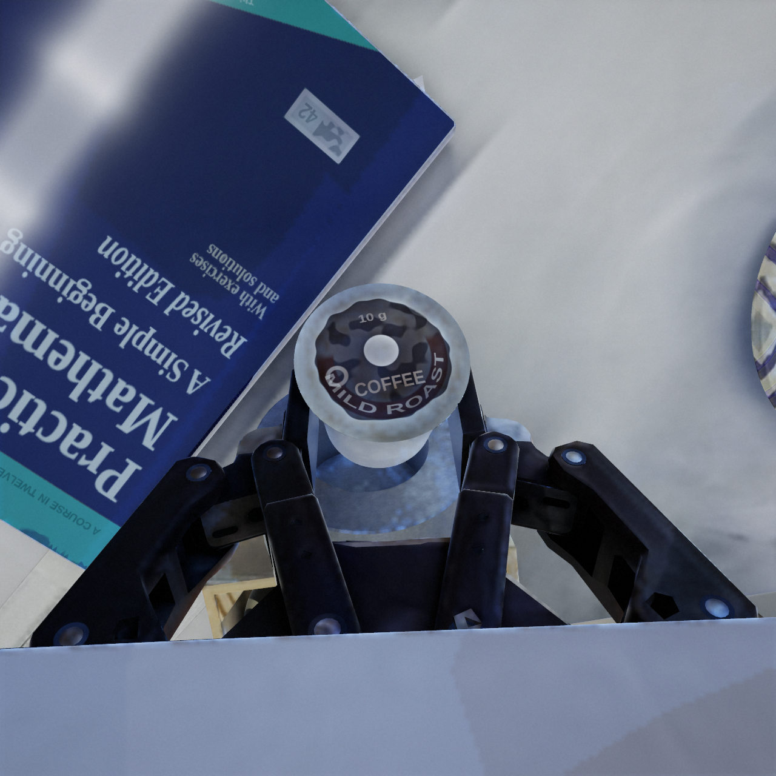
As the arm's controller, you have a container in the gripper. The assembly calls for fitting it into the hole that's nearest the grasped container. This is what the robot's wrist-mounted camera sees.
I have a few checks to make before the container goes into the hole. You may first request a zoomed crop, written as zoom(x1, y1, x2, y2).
zoom(150, 180, 550, 580)
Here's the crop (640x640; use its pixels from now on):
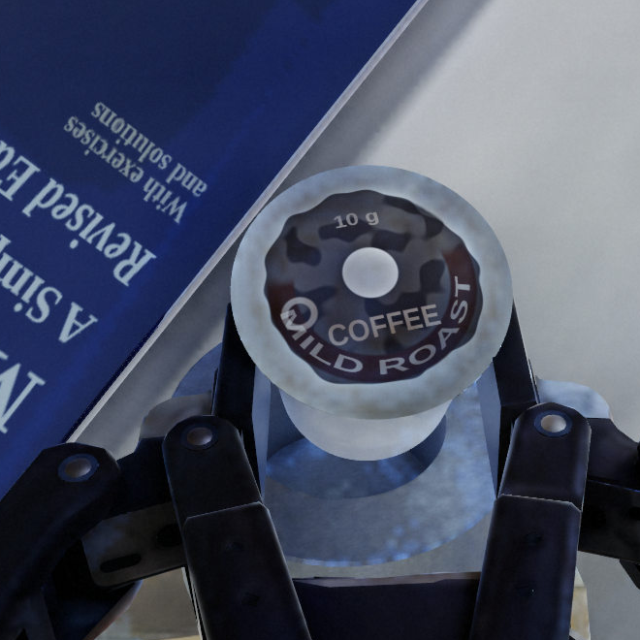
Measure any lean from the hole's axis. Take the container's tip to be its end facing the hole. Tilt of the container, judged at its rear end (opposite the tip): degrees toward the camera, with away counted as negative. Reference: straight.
25°
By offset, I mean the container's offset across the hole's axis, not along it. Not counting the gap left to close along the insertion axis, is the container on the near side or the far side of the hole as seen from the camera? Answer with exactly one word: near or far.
near
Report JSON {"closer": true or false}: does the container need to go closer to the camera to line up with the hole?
{"closer": false}
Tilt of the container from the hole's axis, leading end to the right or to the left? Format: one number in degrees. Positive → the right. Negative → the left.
-1
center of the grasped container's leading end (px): [365, 379]
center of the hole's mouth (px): [343, 419]
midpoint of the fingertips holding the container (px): [372, 330]
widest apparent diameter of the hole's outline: 206 px
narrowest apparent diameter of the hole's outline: 147 px
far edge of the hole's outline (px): [344, 350]
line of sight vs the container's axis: 22 deg
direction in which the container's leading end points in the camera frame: [-0.04, 0.41, 0.91]
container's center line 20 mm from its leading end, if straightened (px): [367, 307]
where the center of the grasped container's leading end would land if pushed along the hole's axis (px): [365, 425]
